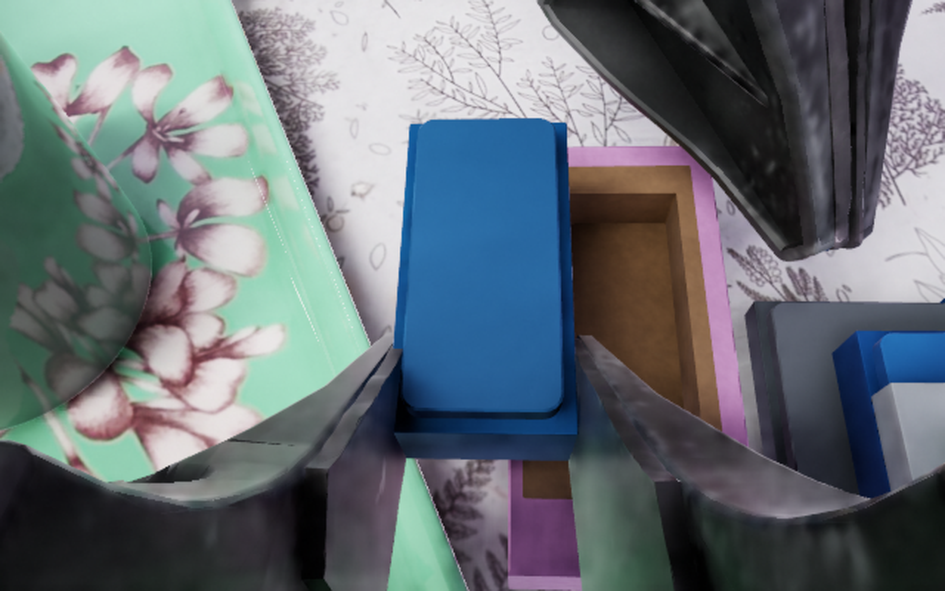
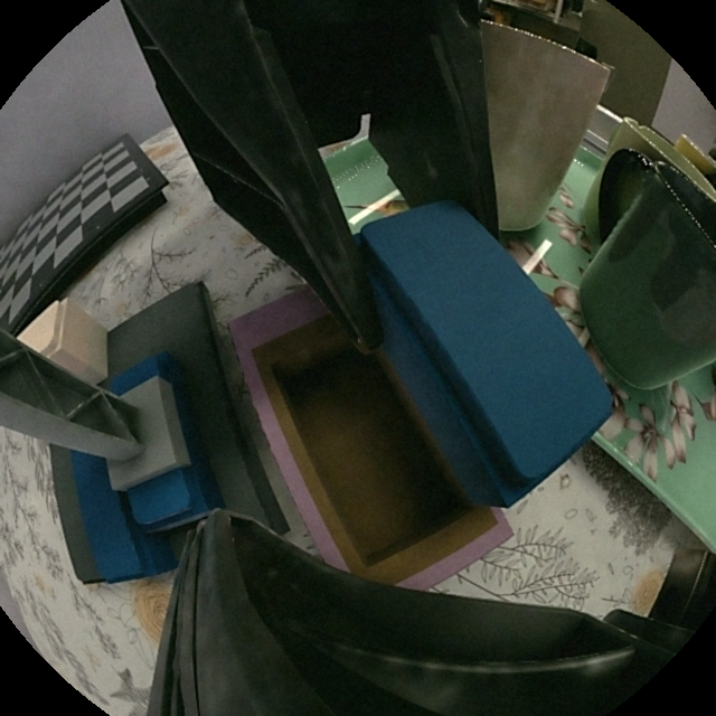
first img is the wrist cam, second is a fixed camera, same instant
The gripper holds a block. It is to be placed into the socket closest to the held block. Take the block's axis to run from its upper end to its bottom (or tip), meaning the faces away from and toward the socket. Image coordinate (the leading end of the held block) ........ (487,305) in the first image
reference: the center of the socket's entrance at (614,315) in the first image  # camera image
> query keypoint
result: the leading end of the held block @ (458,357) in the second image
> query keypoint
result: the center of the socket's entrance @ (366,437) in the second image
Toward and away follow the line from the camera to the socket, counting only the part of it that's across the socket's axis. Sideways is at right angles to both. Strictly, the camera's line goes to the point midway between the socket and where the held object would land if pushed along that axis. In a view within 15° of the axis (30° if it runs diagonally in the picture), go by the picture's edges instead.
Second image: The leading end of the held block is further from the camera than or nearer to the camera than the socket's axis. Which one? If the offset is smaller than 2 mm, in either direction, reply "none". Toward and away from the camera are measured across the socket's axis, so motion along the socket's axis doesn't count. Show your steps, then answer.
The second image: bottom at (458,357), socket at (366,437)
The first image: bottom at (487,305), socket at (614,315)
Let g be the gap along the axis, d the offset away from the second image's camera, and s the offset to the right in the second image
s ≈ 11.7 mm
In the second image it looks 19.5 mm out along the axis: 0.15 g + 0.87 d - 0.47 s = 19.5
In the first image it looks -5.6 mm out along the axis: 0.42 g - 0.72 d + 0.56 s = -5.6
Solving: g = 15.7 mm, d = 26.0 mm
So: further
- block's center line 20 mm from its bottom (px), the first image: (484,260)
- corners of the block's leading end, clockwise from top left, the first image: (419,177), (560,176), (569,461), (401,458)
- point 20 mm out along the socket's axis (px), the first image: (626,275)
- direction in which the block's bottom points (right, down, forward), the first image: [0.04, 0.42, 0.90]
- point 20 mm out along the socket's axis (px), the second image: (367,423)
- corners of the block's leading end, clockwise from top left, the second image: (345,288), (438,252), (565,432), (471,504)
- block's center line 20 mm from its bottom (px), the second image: (484,316)
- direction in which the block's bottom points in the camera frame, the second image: [0.03, 0.40, 0.92]
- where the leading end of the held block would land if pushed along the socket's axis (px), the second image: (443,378)
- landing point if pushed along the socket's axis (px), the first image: (489,334)
